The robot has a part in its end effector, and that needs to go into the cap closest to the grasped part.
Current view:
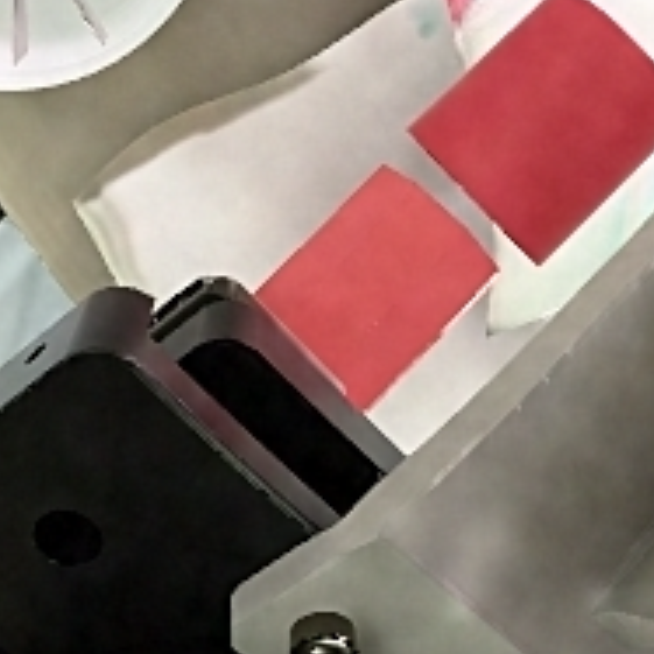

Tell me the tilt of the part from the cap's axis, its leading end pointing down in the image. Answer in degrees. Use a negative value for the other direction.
-2.8

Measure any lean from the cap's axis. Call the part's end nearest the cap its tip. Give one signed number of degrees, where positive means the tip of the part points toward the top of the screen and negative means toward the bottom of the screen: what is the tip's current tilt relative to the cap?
2.8

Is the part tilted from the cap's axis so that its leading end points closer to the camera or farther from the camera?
farther

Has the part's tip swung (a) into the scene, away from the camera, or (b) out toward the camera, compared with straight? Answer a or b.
a
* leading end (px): [440, 222]
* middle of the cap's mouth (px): [472, 198]
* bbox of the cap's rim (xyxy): [409, 132, 534, 263]
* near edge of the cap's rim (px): [472, 198]
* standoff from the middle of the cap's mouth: 6.7 mm
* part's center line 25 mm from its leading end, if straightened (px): [333, 322]
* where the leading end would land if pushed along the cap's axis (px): [469, 195]
